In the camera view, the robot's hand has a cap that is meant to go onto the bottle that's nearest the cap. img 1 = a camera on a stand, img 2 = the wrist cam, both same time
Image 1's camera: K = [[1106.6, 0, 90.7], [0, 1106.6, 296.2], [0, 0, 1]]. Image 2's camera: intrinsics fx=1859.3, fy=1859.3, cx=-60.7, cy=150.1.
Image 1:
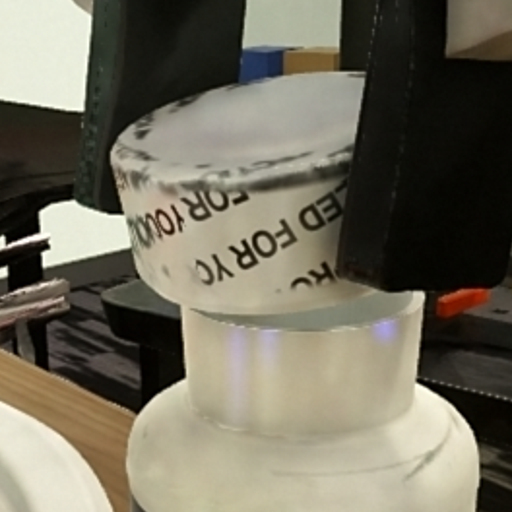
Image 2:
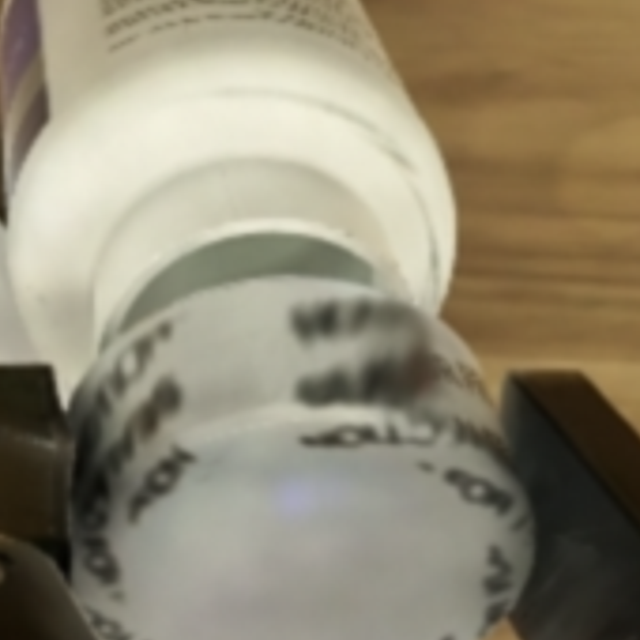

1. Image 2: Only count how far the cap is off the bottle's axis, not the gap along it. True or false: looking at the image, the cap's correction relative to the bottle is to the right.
True
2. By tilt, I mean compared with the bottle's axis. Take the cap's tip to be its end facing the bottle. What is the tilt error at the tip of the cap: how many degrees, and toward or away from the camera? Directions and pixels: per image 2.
12° toward the camera
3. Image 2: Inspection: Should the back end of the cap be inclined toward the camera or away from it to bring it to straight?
The back end should be inclined 12° toward the camera.
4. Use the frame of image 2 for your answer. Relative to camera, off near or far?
Far
